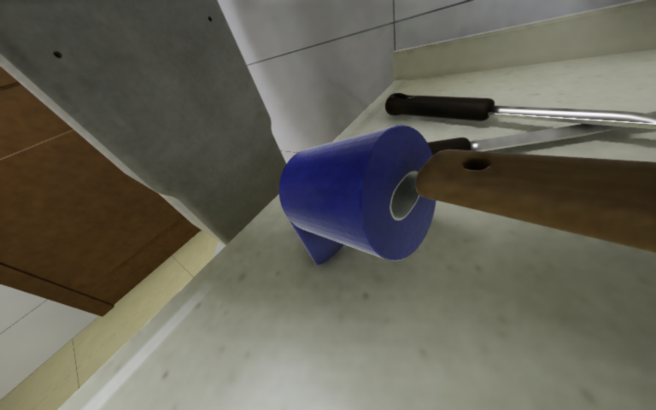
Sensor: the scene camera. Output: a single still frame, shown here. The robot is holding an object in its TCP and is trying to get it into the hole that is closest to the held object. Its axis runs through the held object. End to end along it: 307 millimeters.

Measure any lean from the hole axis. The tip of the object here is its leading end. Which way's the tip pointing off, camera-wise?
Toward the camera.
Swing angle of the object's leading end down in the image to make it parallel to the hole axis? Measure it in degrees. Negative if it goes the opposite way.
+11
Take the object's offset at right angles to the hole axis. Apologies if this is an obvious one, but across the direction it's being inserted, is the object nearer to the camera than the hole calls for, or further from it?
nearer
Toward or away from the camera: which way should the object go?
Away from the camera
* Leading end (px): (423, 170)
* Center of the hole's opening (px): (407, 195)
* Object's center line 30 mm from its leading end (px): (549, 189)
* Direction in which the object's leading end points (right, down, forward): [-0.65, -0.27, 0.71]
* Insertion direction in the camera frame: [-0.61, -0.09, 0.78]
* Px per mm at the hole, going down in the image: 2.6
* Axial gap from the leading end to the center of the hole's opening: 7.3 mm
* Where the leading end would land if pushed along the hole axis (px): (404, 171)
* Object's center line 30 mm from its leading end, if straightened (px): (555, 164)
